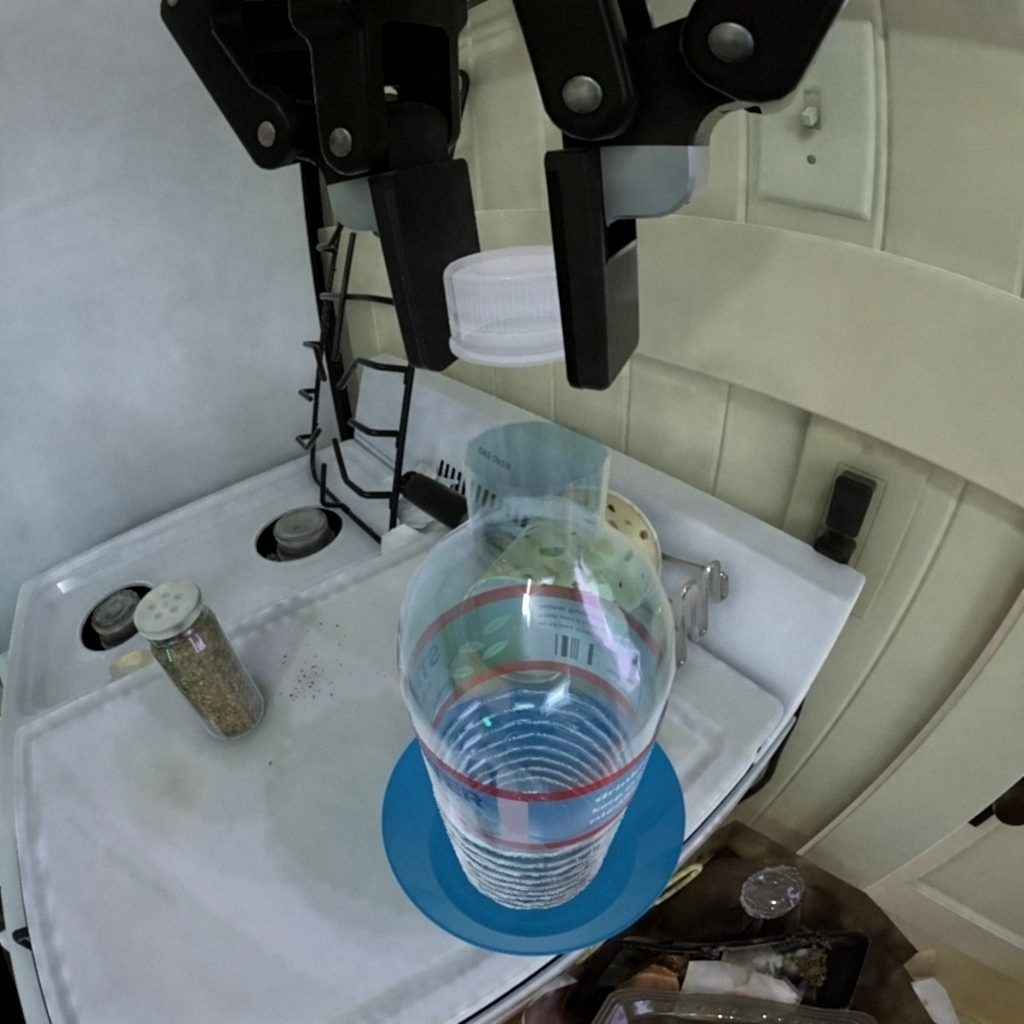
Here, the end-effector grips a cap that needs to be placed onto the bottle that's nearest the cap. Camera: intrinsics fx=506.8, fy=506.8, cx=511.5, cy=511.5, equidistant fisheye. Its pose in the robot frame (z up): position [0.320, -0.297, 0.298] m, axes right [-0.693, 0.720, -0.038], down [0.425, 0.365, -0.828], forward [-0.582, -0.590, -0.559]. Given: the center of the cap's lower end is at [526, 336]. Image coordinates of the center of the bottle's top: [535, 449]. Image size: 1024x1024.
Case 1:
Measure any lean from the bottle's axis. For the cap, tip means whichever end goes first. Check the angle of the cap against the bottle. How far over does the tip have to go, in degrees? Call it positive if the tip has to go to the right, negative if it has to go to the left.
-3°

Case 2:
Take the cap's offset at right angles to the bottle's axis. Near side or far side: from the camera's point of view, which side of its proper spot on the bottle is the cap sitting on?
Far side

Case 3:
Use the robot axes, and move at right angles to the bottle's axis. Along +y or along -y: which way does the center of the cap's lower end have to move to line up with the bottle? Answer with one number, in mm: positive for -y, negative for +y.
-12.2

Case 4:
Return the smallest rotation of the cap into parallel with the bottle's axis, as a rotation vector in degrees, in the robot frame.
[2, -7, 0]

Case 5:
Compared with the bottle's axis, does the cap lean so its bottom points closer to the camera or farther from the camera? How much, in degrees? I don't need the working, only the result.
6° farther

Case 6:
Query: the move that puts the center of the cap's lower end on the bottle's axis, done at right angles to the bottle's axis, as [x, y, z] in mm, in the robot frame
[11.7, 12.2, 0.0]

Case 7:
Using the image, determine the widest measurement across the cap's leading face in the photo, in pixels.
153

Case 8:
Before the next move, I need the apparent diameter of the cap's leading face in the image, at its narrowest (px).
53

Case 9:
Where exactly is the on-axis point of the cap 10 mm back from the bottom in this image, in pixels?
[521, 284]

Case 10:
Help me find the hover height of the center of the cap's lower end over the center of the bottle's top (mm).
15.1

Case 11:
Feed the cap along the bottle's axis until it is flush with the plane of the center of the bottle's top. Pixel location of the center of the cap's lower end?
[528, 410]

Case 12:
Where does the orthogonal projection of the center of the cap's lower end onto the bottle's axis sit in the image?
[533, 362]
